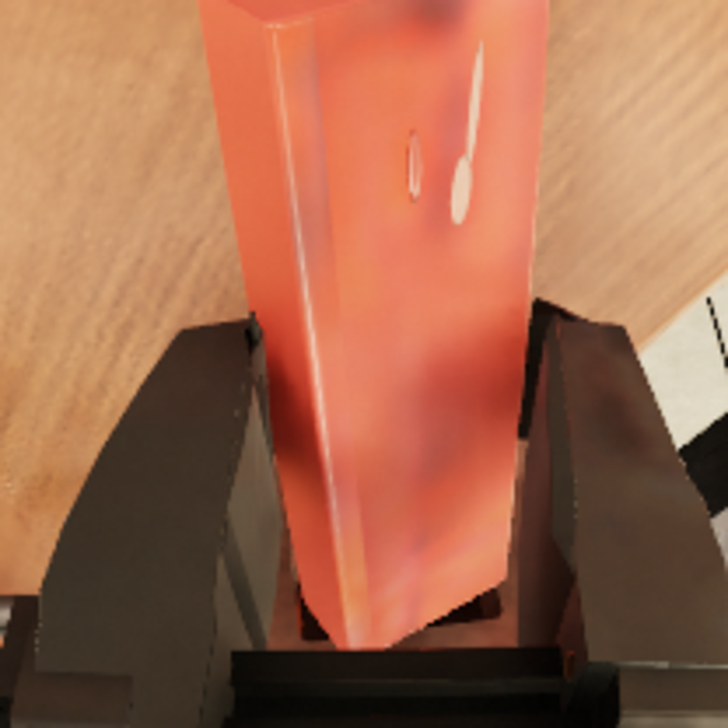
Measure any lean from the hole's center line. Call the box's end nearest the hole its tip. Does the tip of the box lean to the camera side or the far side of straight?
It leans to the camera side, by 7°.

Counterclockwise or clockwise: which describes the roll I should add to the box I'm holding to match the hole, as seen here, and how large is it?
Clockwise, 25°.

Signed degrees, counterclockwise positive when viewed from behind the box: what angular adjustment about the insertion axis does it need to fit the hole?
-25

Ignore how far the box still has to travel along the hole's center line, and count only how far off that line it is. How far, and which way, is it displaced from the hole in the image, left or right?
2 mm right

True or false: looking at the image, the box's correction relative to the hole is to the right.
False

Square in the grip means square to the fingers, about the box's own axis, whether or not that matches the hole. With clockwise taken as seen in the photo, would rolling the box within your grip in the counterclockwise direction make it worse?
Yes

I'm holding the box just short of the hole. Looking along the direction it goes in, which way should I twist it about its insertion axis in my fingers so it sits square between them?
Clockwise

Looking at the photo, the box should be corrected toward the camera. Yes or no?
No

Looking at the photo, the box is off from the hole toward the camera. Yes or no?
Yes

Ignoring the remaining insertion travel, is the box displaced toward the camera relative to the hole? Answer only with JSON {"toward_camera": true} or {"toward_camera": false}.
{"toward_camera": true}
